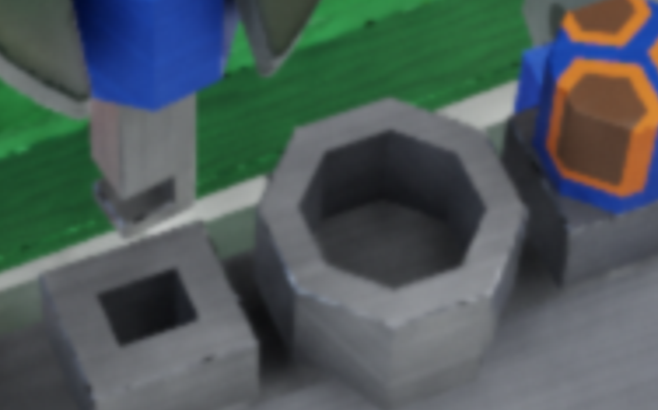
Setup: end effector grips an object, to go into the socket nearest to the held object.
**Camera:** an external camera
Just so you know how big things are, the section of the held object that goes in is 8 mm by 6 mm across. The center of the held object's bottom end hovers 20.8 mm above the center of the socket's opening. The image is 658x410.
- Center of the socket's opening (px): x=148, y=307
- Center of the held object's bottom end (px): x=144, y=202
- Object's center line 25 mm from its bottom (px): x=140, y=41
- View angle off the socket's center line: 30 deg
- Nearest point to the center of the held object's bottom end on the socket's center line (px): x=143, y=195
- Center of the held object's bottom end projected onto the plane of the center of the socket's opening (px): x=149, y=313
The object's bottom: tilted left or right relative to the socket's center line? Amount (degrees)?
Left, 1 deg
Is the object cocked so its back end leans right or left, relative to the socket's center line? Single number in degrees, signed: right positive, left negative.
+1
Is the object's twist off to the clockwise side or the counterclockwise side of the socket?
counterclockwise
